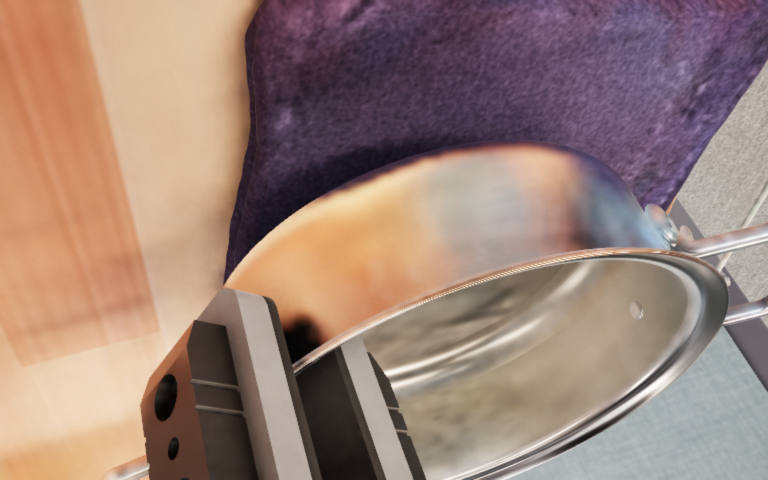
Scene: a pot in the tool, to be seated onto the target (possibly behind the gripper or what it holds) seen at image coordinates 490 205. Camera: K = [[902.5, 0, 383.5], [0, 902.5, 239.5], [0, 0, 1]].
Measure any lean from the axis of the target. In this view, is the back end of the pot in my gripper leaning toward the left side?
Yes
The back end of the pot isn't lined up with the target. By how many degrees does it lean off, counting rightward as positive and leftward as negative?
-3°
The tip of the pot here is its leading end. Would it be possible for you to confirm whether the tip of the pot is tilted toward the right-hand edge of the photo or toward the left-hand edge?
It is tilted toward the right-hand edge.
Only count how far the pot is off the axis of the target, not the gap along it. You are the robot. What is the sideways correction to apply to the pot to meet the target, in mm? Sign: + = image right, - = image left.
+19.5 mm
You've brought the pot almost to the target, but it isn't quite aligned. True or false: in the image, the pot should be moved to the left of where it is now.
False
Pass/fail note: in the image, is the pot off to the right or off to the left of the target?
Off to the left
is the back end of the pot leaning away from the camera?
yes
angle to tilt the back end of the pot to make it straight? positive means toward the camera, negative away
+3°
